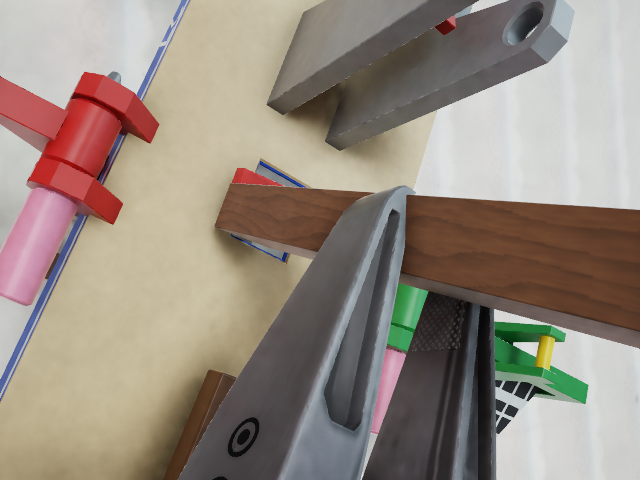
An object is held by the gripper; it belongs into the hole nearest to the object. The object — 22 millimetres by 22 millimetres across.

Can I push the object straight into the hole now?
No. Tilt the object's back end 9.9 degrees up in the image and 5.4 degrees away from the camera, pivoting on its leading end. Turn it 5.4 degrees clockwise, as seen from its back end. Move the object 3.6 mm down in the image and 11.7 mm away from the camera. Then guide it straight in.
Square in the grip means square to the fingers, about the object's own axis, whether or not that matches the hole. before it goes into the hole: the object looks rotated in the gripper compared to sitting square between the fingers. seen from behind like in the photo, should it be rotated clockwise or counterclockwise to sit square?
clockwise
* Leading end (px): x=250, y=207
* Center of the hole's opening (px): x=273, y=211
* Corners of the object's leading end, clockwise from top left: x=235, y=166, x=286, y=189, x=266, y=246, x=212, y=225
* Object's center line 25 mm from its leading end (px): x=282, y=211
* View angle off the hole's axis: 29.2 degrees
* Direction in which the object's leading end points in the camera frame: [-0.50, -0.10, 0.86]
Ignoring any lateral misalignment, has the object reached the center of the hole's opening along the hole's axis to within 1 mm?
No
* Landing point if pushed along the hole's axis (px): x=243, y=209
